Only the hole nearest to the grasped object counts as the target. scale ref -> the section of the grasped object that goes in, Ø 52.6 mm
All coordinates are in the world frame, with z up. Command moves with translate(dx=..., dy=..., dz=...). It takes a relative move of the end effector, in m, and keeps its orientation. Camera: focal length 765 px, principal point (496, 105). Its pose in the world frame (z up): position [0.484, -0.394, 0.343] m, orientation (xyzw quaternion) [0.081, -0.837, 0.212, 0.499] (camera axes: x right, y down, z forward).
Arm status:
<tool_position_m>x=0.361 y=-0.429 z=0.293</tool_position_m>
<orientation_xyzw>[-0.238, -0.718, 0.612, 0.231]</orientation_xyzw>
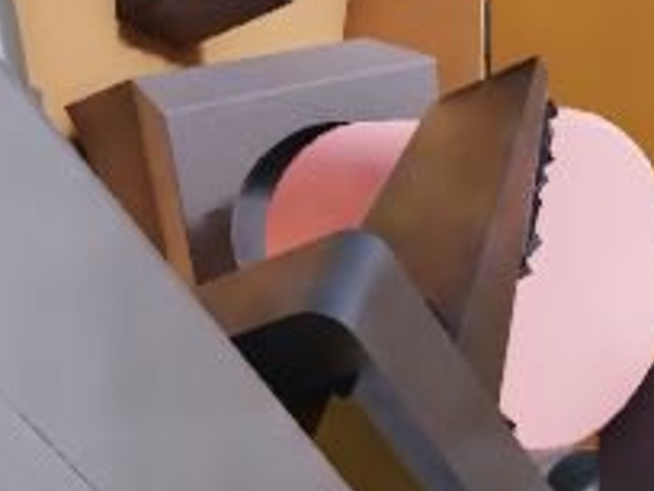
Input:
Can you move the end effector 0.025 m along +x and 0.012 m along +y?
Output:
translate(dx=0.025, dy=0.012, dz=0.000)
